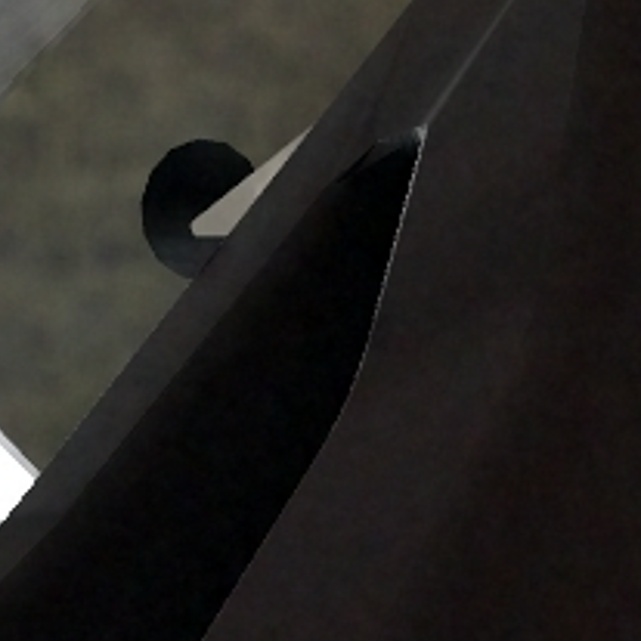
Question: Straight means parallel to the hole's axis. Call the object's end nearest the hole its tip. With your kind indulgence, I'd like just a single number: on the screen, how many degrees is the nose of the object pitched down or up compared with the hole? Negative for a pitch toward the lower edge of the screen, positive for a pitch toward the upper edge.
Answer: -12°

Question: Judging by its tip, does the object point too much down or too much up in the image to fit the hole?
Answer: down

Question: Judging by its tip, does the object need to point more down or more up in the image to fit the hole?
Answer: up

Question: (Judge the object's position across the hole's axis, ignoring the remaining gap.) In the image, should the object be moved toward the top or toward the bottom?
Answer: Top

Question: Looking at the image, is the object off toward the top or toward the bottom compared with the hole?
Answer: It's off toward the bottom of the image.

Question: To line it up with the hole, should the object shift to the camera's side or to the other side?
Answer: the other side
